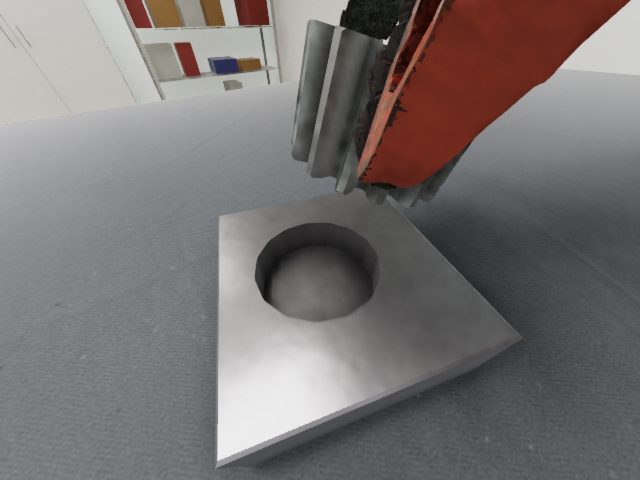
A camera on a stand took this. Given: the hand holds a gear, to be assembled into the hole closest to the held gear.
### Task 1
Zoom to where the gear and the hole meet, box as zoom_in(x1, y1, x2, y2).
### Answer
zoom_in(150, 60, 480, 390)
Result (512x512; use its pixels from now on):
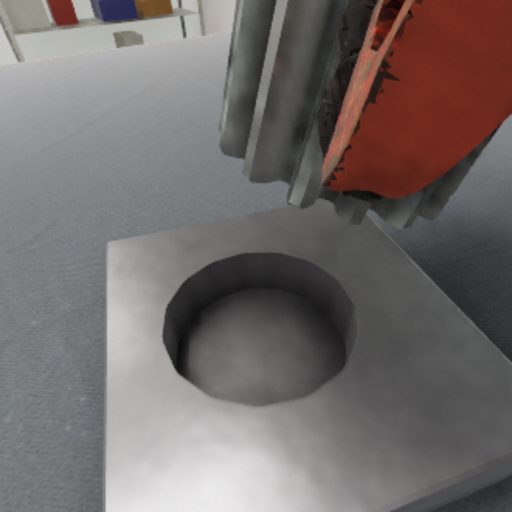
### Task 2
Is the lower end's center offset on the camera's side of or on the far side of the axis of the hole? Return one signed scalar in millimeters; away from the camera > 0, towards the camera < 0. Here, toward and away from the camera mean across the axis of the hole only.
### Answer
8.9
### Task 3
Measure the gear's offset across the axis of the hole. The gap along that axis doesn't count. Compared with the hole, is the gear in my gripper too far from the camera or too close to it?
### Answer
It's too far from the camera.
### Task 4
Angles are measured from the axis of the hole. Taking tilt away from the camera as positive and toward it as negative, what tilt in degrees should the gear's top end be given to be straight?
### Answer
-2°
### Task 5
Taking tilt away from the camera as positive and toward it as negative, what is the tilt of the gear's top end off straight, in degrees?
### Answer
+2°
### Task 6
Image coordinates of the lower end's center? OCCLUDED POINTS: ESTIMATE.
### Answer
(331, 160)
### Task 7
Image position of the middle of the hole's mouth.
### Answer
(259, 313)
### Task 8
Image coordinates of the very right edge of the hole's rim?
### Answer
(357, 318)
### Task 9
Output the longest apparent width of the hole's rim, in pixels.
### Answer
195 px
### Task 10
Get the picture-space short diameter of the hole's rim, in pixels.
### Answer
153 px
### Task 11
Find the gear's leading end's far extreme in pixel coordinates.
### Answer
(324, 122)
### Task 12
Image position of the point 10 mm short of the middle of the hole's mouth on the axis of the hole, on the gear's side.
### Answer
(258, 284)
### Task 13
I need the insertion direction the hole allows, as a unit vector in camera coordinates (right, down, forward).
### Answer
[0.02, 0.71, 0.70]
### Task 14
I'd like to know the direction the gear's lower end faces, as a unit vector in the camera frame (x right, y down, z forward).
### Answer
[-0.23, 0.71, 0.67]
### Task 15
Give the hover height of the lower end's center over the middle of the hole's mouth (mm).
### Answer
34.7 mm
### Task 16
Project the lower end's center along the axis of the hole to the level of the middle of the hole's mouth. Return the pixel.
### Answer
(315, 289)
